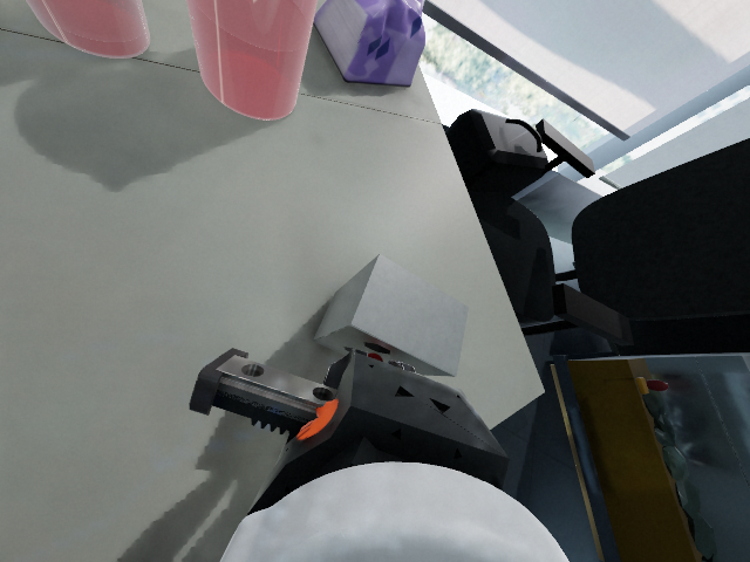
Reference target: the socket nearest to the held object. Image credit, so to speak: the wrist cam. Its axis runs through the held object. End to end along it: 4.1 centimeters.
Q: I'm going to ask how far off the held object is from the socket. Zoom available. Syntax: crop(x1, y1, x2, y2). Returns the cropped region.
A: crop(320, 290, 440, 410)
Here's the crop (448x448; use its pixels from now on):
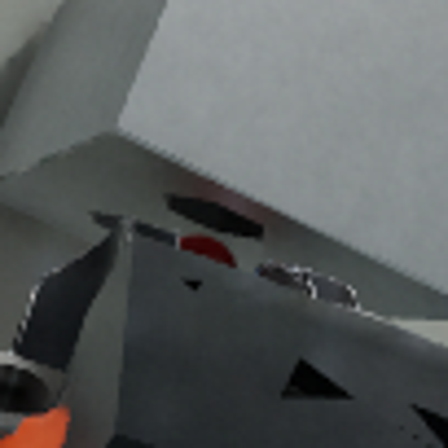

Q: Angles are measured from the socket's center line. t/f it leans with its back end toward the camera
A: true

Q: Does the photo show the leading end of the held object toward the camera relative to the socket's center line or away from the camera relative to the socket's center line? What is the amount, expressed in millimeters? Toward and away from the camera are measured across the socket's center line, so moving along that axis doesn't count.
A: Hard to tell from this view: somewhere between 3 mm toward and 11 mm away. A closer look or another angle would help.

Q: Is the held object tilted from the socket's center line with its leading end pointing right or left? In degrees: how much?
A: left, 3 degrees
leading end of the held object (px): (208, 237)
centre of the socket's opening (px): (213, 217)
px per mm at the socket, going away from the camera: 1.4
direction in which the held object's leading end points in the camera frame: [0.27, -0.81, 0.53]
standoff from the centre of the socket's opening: 3 mm
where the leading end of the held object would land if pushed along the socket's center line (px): (213, 221)
